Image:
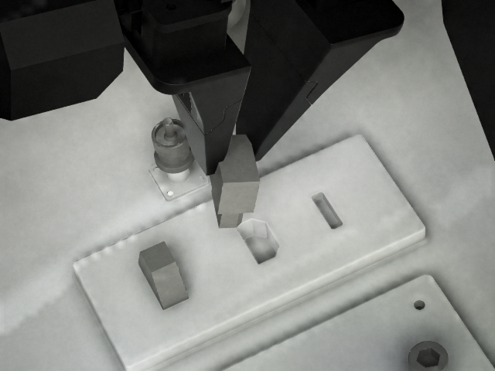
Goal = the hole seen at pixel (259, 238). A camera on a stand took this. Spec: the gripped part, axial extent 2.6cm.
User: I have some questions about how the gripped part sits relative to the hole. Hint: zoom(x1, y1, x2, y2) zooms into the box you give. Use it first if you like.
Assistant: zoom(150, 110, 370, 330)
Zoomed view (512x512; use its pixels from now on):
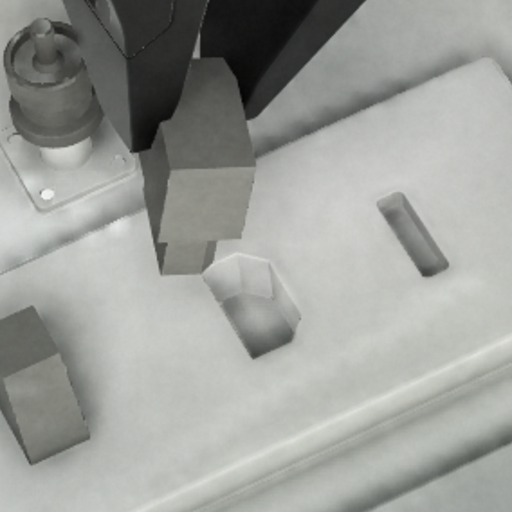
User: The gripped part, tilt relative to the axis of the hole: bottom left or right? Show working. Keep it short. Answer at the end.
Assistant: Bottom at [178, 231]
20 mm back along its center line: [196, 140]
If it were straight, that would be at [165, 151]
The difference has a component of 32.3 px right
At about 7.05 px/mm, that's 32.3 / 7.05 = 4.6 mm
Its rear end leans asin(4.6 / 20) = 13° that way, so its bottom points left
=> left
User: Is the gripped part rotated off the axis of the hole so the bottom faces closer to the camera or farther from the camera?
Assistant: closer
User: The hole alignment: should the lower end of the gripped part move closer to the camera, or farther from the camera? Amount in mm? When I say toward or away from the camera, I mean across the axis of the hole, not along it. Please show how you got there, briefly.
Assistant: Bottom at [178, 231], hole at [255, 300]
Gap along the axis ≈ 27.8 mm
Pushed straight in, it lands at [196, 334]
Its miss has a component of 25.4 px closer to the camera
Scale that way ≈ 5.45 px/mm
Offset = 25.4 / 5.45 = 4.7 mm
=> farther, 4.7 mm
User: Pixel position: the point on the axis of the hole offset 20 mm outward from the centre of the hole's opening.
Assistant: [244, 225]
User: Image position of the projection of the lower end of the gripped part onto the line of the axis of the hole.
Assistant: [239, 195]
